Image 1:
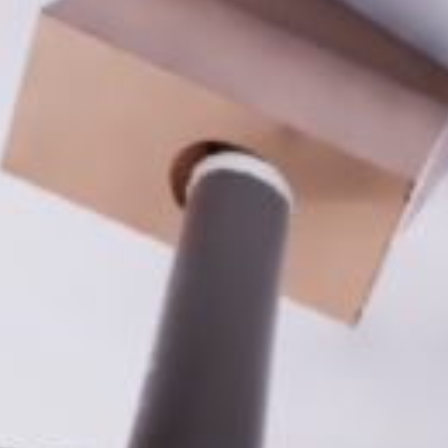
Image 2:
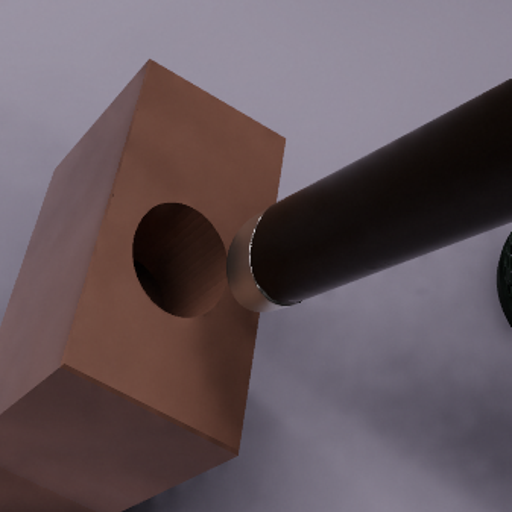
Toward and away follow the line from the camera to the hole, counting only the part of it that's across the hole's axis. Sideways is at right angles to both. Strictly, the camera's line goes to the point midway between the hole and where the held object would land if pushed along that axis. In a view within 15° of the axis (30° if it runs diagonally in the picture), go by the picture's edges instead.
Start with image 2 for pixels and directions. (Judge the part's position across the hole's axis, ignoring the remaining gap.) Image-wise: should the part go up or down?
Up
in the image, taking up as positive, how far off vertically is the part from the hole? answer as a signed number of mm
-9.3 mm
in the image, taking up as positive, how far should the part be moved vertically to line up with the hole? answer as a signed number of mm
+9.3 mm
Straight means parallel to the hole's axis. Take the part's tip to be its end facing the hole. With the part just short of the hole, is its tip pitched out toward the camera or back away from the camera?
Back away from the camera
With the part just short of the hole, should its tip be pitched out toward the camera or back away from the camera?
Out toward the camera
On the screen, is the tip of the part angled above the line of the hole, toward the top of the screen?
Yes
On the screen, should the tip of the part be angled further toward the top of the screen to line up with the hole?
No
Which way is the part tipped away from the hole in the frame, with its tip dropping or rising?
rising
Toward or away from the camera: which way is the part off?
Away from the camera
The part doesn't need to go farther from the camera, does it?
No, it doesn't.
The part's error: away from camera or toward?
Away from the camera.
